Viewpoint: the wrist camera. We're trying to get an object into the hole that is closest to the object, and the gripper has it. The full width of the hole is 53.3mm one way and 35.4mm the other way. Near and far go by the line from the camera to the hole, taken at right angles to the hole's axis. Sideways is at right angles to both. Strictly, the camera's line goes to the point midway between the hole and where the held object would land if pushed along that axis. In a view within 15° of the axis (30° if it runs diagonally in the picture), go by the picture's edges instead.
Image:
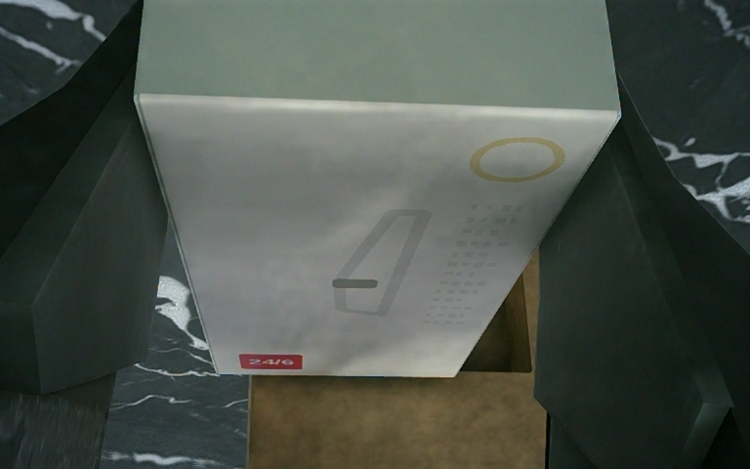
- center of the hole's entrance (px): (415, 296)
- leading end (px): (337, 301)
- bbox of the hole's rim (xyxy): [299, 222, 532, 373]
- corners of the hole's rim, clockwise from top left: (301, 222), (519, 232), (532, 373), (299, 367)
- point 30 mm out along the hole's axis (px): (442, 245)
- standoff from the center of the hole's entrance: 2.6 mm
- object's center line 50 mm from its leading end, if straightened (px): (367, 204)
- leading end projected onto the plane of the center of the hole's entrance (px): (335, 305)
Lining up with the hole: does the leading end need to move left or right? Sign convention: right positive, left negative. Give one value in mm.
16.0
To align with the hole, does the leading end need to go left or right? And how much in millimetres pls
right, 16.0 mm
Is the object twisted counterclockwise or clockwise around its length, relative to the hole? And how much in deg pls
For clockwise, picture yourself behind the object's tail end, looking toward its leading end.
0°
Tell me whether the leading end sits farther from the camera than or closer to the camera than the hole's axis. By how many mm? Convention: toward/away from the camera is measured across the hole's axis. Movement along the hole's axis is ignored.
closer, 9.8 mm
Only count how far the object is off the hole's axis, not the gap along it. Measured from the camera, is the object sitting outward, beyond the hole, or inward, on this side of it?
Inward
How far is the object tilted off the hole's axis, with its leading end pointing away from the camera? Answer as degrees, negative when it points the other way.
2
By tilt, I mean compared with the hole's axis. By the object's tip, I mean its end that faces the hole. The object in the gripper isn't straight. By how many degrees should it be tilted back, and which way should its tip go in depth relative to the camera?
2°, tip toward the camera
